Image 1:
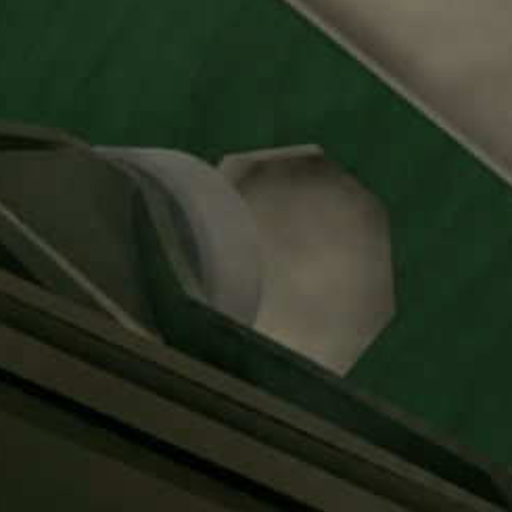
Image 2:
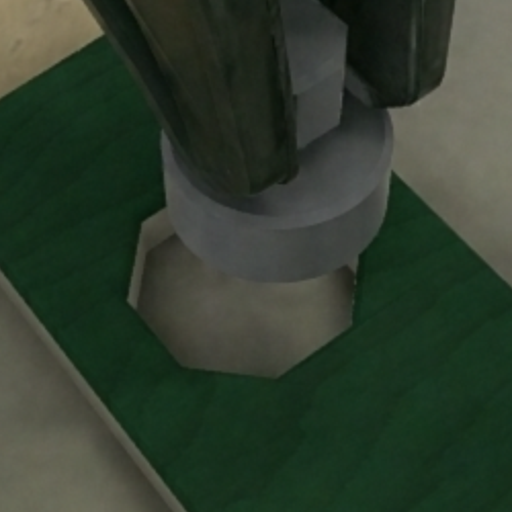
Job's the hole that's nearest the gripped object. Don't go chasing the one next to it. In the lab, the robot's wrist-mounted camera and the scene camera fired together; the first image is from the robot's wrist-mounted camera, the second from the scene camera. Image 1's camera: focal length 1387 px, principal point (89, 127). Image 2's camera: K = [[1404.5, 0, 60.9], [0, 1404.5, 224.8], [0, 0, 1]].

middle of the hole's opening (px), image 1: (272, 269)
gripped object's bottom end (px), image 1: (161, 267)
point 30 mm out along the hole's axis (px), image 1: (136, 258)
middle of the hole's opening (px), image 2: (243, 269)
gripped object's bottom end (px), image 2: (275, 196)
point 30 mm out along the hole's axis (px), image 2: (239, 141)
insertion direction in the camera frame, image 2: [0.12, 0.51, 0.85]
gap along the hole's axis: 1.8 cm
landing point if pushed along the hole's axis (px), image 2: (274, 271)
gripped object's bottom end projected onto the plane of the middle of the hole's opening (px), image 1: (242, 273)

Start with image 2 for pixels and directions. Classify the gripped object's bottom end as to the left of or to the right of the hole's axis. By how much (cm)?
right, 0.4 cm

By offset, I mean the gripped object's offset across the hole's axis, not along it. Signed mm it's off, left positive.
-4 mm

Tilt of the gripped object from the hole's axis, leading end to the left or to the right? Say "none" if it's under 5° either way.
none

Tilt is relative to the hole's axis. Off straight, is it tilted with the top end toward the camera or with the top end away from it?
Top away

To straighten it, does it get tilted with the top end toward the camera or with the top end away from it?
Top toward
